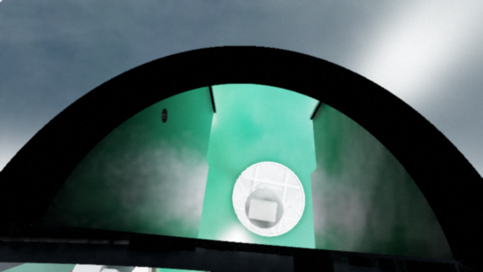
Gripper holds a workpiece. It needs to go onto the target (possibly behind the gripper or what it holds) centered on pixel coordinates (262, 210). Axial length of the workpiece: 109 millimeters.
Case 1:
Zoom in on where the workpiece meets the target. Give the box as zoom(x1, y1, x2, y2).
zoom(130, 62, 340, 272)
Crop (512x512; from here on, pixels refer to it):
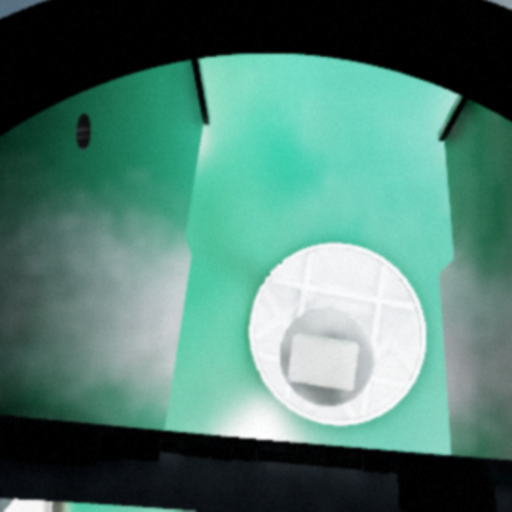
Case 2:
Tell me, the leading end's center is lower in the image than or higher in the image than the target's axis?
Higher
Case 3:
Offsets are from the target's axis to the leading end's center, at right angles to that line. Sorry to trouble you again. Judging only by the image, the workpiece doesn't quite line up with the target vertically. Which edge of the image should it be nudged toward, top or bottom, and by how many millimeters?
Bottom, 5.1 mm
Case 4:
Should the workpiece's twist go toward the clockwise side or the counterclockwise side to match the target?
clockwise
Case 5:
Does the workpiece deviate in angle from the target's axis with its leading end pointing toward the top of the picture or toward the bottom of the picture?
Down
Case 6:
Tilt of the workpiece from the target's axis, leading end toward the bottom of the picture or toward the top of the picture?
Down
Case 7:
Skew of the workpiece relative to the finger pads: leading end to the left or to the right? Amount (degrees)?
0°
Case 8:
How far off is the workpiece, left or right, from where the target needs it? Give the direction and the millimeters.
2.1 mm left
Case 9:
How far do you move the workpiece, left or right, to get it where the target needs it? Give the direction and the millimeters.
2.1 mm right
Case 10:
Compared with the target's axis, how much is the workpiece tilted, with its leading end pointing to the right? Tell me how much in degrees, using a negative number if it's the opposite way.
-6
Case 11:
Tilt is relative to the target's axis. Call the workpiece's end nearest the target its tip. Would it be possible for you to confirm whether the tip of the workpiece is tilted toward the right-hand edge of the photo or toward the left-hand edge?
It is tilted toward the left-hand edge.
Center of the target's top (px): (322, 362)
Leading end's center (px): (310, 356)
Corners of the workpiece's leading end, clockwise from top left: (183, 254), (447, 274), (463, 479), (151, 451)
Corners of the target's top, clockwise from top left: (292, 333), (360, 345), (354, 393), (285, 380)
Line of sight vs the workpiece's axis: 10°
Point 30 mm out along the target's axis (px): (320, 379)
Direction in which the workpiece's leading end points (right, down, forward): [0.00, 0.46, 0.89]
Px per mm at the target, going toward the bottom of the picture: 3.8
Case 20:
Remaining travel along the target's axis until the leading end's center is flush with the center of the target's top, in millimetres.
Unclear when looking along the axis: about 28 to 44 mm. A side view would settle it.
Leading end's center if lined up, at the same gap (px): (320, 381)
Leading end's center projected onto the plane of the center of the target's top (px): (314, 343)
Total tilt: 16°
